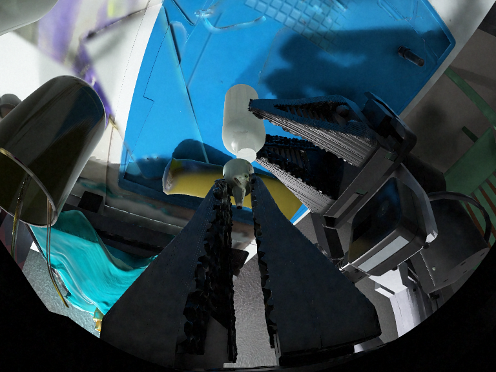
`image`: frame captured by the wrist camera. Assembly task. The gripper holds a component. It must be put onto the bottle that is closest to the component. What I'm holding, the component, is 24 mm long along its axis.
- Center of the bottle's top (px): (246, 156)
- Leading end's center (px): (238, 170)
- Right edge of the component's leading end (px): (253, 169)
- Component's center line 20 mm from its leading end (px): (239, 200)
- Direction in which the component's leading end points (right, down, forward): [-0.04, -0.68, 0.73]
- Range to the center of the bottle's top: 12.6 cm
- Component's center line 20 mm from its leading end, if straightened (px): (239, 202)
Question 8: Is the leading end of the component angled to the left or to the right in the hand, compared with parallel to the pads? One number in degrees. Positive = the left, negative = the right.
0
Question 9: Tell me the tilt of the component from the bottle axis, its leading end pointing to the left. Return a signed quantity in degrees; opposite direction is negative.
-1
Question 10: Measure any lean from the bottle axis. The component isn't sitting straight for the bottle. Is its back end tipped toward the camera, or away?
Toward
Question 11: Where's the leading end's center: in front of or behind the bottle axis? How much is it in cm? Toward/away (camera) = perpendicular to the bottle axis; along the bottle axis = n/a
In front, 0.37 cm
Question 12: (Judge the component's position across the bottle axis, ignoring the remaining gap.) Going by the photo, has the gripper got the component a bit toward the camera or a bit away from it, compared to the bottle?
A bit toward the camera, 3.7 mm.
